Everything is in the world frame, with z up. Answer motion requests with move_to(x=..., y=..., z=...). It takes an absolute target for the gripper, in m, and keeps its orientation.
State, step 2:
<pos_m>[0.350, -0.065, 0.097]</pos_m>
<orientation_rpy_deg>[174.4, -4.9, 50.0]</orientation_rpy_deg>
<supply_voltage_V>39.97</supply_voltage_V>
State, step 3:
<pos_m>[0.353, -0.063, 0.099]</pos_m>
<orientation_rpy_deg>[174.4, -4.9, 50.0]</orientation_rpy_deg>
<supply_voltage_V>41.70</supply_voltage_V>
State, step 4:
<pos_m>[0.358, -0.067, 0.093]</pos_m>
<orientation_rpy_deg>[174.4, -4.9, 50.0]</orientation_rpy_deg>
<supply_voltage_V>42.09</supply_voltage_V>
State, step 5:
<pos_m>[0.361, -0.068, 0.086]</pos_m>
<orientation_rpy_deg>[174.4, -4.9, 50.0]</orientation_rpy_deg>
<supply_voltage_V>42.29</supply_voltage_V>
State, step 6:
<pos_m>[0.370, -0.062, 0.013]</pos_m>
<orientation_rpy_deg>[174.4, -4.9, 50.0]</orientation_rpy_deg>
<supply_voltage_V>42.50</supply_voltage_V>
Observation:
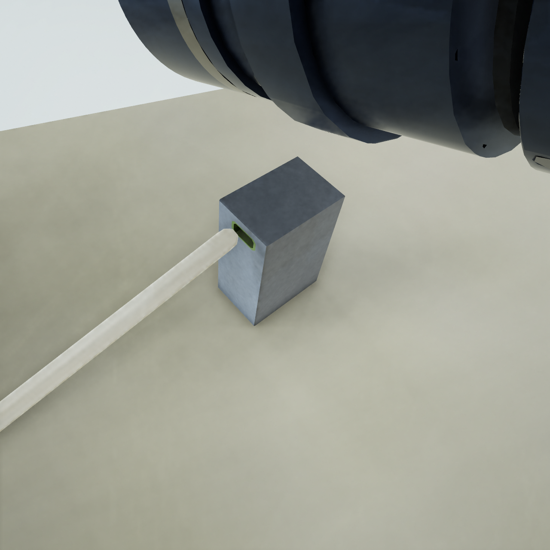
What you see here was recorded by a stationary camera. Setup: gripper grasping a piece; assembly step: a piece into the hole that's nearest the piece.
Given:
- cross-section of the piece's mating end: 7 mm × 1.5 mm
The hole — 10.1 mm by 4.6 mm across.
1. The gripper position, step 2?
[0.350, -0.065, 0.097]
